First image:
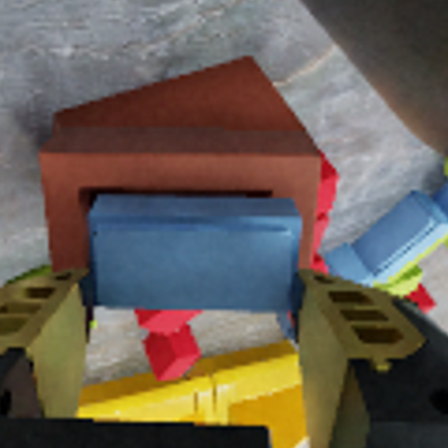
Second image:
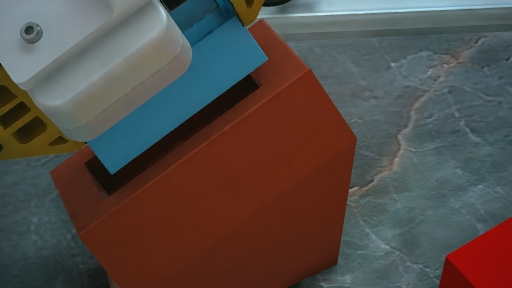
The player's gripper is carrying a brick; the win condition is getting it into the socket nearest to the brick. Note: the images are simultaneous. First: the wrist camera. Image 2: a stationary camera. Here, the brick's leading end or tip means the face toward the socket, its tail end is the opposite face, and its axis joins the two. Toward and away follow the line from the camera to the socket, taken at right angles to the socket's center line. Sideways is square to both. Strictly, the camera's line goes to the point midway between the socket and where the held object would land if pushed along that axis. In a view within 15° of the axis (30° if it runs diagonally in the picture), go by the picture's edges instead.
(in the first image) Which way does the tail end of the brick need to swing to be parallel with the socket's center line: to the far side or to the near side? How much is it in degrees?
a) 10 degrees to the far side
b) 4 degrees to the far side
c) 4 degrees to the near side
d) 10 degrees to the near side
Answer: b

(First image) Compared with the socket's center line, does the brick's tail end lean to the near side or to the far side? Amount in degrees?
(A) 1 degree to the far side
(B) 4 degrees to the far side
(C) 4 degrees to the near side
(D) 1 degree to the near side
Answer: C

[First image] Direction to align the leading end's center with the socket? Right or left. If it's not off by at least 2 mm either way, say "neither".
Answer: Left

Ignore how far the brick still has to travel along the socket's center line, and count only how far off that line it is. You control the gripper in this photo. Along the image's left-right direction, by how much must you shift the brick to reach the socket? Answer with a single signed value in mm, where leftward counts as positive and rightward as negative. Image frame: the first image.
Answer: +6.9 mm

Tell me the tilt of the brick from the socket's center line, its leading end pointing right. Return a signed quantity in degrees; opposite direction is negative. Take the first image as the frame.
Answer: +1

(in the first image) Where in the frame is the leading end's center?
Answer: (194, 241)

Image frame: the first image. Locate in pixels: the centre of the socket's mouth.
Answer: (174, 232)

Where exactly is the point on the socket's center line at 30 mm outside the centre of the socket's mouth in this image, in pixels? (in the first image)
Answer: (170, 276)

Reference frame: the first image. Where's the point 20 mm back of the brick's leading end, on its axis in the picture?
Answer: (192, 265)

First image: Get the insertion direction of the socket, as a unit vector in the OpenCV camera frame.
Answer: [0.05, -0.42, 0.91]

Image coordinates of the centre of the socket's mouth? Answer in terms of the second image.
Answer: (171, 125)

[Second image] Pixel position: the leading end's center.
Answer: (180, 103)

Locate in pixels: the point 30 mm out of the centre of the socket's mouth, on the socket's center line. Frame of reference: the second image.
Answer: (122, 58)

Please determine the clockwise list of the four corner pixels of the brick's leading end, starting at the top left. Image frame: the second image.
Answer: (96, 145), (245, 35), (268, 59), (111, 175)

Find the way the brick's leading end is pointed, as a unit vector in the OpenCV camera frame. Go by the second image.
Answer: [0.54, 0.74, 0.40]

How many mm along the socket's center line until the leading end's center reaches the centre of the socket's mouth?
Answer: 4.9 mm

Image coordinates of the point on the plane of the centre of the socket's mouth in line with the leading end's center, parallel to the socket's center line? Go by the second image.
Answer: (188, 114)

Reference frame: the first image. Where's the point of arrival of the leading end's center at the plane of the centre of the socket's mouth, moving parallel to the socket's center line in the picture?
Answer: (194, 234)
